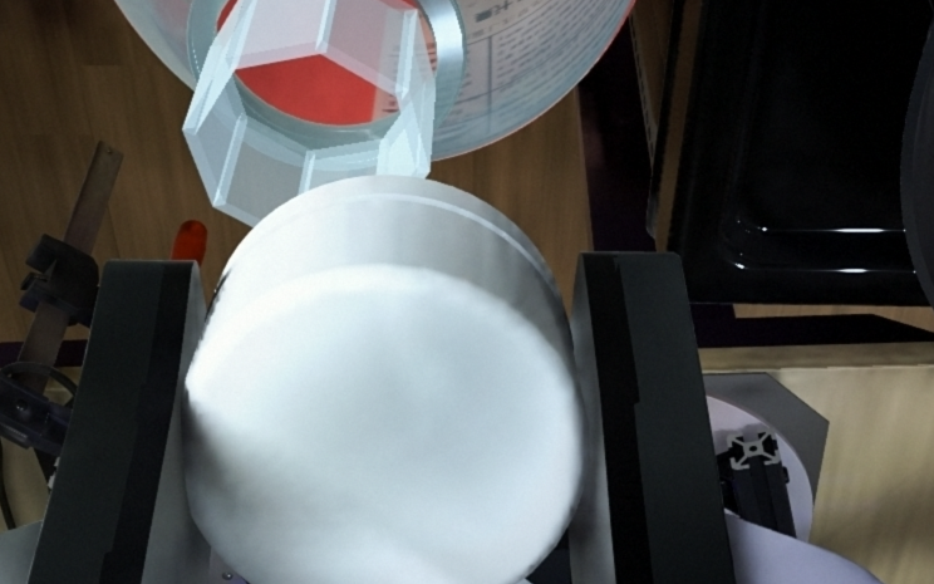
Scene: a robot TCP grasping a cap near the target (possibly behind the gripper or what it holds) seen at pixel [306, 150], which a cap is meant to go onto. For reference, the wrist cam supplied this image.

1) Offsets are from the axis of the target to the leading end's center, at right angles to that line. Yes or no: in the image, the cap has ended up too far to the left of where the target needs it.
No
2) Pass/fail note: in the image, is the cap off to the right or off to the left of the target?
Off to the right
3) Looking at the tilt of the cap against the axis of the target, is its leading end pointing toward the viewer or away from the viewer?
Away
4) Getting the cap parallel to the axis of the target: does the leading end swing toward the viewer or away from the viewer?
Toward
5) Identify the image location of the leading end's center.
(387, 346)
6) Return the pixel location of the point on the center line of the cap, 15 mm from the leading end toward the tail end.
(379, 428)
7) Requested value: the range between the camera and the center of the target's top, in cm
13.4 cm
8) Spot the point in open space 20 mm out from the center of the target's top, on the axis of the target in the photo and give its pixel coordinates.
(282, 272)
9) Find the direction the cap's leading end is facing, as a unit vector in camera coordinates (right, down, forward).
[0.05, -0.41, 0.91]
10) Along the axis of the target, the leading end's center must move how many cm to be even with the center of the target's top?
2.89 cm
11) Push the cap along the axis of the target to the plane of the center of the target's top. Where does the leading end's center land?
(405, 158)
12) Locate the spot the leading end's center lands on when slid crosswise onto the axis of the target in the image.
(270, 336)
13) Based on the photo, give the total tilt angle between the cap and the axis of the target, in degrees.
18
